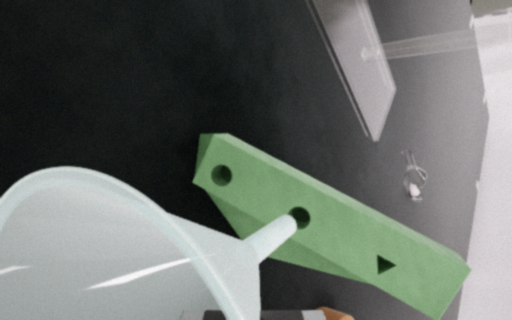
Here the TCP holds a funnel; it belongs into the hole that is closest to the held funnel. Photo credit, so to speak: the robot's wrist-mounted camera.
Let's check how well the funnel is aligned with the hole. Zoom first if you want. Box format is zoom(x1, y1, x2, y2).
zoom(240, 170, 340, 270)
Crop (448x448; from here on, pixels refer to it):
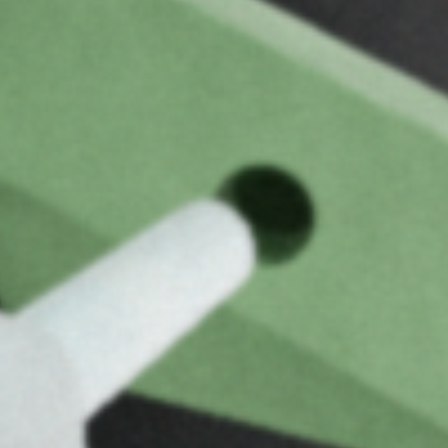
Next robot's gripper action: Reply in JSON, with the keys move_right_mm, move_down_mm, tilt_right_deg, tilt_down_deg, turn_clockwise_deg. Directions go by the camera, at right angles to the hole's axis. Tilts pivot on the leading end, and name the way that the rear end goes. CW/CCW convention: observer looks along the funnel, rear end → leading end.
{"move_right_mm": 2.3, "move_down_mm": 2.0, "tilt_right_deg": 13, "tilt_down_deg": -3, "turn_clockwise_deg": 0}
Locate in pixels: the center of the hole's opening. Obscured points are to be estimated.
(262, 215)
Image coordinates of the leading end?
(210, 246)
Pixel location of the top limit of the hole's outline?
(263, 164)
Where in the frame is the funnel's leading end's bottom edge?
(211, 291)
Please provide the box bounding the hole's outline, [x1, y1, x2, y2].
[211, 164, 314, 266]
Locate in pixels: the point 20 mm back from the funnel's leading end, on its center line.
(128, 307)
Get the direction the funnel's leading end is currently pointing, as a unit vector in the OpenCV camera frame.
[0.47, -0.14, 0.87]
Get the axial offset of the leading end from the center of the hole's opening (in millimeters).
22.2
